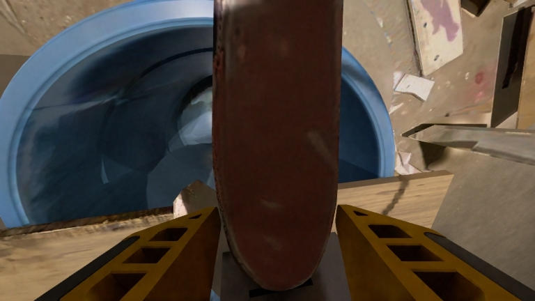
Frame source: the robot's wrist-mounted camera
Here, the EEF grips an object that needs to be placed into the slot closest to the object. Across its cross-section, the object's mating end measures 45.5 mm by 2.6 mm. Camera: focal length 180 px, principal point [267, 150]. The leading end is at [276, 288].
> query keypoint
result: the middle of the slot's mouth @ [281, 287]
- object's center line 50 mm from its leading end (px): [277, 245]
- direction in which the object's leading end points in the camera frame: [0.02, 0.88, 0.48]
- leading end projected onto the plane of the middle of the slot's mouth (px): [276, 290]
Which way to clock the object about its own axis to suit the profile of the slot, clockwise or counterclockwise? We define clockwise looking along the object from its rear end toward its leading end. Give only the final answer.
counterclockwise
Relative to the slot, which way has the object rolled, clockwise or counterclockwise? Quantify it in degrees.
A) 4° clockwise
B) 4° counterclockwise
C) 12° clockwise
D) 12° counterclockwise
C
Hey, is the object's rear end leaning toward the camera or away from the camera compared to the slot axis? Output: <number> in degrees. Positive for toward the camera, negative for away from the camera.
+4
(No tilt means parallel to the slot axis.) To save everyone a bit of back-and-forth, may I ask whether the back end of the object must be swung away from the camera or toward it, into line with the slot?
Away
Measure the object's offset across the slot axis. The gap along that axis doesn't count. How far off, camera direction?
1.9 mm too close to the camera.
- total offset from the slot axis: 3.8 mm
